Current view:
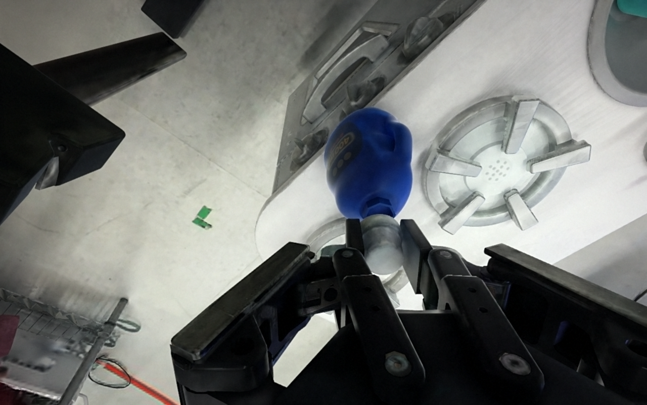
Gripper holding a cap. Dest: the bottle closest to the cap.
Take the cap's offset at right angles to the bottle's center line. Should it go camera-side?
No.

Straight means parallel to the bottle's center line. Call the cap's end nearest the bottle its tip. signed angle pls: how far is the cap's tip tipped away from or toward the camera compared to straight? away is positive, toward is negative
+6°

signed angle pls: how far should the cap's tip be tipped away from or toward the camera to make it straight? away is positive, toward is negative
-6°

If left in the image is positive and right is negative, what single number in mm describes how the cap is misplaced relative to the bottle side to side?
+4 mm

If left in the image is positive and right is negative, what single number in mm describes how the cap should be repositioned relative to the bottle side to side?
-4 mm
